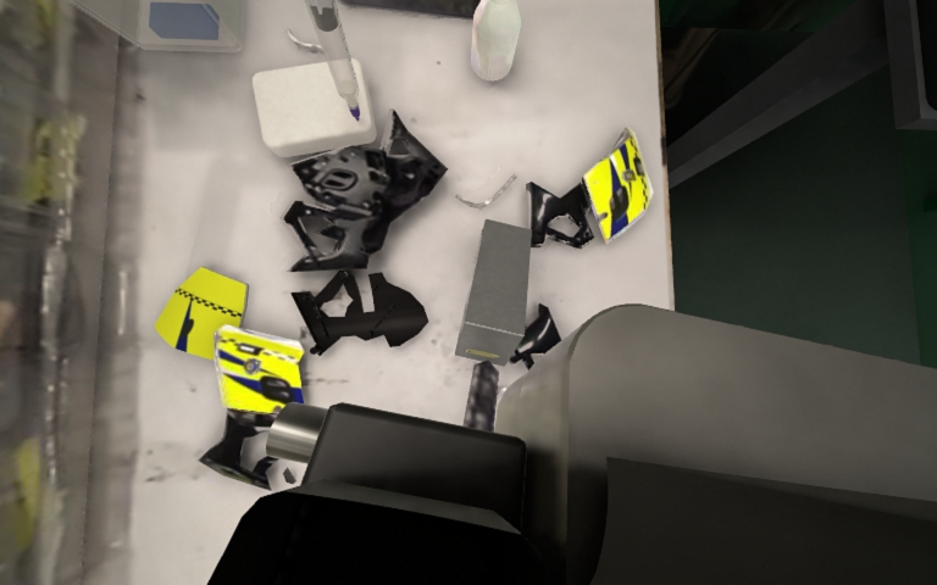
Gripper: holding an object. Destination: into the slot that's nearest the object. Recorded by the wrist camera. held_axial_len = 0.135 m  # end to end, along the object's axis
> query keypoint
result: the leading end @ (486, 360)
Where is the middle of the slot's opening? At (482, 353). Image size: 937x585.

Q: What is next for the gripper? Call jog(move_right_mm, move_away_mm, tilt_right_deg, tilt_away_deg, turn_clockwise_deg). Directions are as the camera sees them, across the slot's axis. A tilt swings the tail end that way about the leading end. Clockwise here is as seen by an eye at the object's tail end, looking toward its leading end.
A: jog(-2.2, 0.1, -1, -4, 0)
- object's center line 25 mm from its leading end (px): (479, 418)
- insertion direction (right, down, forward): [0.17, -0.78, 0.60]
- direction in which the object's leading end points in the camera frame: [0.15, -0.83, 0.54]
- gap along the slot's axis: 3 mm
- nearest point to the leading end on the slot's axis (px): (481, 359)
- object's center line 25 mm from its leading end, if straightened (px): (478, 417)
